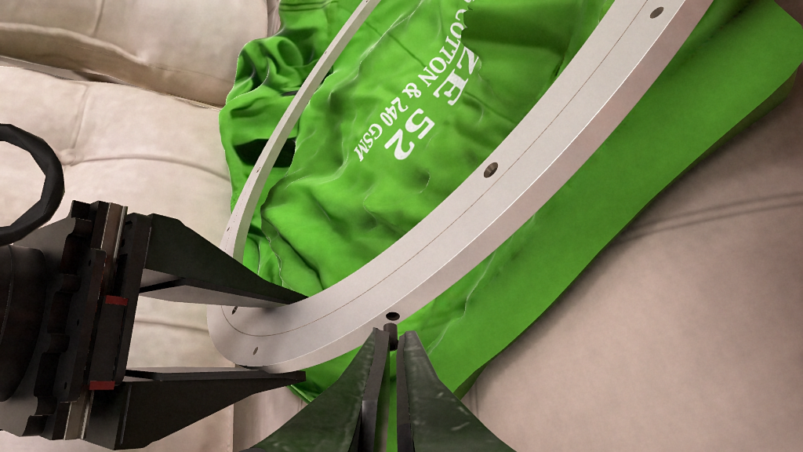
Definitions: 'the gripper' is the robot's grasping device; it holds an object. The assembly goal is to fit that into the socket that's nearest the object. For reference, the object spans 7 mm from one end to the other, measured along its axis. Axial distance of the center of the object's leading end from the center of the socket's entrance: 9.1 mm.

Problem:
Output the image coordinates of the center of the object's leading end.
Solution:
(390, 327)
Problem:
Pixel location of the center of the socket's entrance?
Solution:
(392, 316)
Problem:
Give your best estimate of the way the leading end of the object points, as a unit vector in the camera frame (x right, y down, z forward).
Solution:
[-0.04, -0.66, 0.75]
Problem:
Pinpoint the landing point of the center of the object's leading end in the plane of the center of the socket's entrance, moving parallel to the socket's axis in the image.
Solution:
(391, 302)
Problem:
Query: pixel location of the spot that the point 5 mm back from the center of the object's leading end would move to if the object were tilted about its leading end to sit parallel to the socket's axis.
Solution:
(389, 341)
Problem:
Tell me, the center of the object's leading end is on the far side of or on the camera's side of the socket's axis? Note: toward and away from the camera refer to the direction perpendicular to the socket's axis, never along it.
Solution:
Camera's side
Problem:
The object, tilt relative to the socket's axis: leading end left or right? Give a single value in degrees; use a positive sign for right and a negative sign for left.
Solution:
-4
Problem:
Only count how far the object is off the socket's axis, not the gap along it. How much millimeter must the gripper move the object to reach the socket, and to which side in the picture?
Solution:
1 mm to the right
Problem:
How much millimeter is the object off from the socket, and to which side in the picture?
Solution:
1 mm to the left
